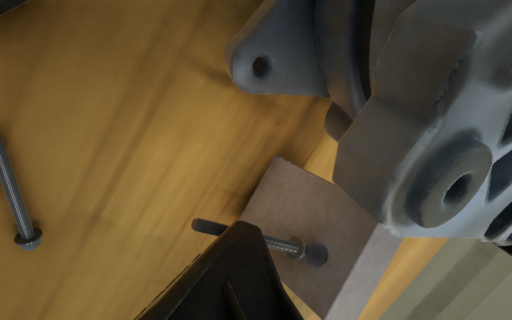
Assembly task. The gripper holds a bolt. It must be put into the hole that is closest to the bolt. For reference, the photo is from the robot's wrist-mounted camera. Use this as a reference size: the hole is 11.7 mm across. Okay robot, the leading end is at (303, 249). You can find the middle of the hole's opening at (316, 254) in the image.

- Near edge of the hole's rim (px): (327, 258)
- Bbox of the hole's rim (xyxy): [305, 241, 328, 268]
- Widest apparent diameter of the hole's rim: 27 px
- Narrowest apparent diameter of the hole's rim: 22 px
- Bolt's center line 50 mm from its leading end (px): (216, 229)
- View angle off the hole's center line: 33.7°
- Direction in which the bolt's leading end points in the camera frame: [0.73, 0.32, 0.61]
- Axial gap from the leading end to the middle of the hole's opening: 2.9 mm
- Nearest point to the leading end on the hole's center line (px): (313, 253)
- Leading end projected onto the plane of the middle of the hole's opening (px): (306, 251)
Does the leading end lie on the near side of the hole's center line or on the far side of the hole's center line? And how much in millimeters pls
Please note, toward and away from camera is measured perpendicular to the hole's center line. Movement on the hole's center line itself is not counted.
Far side, 5.7 mm
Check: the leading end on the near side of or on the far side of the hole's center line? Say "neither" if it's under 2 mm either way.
Far side
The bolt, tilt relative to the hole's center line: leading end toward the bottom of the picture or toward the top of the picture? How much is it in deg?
Up, 3.1°
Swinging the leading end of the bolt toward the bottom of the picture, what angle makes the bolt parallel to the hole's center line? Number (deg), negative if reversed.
3.1
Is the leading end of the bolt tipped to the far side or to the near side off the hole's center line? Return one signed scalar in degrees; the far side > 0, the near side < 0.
-4.0
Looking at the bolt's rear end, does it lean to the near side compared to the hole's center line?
No
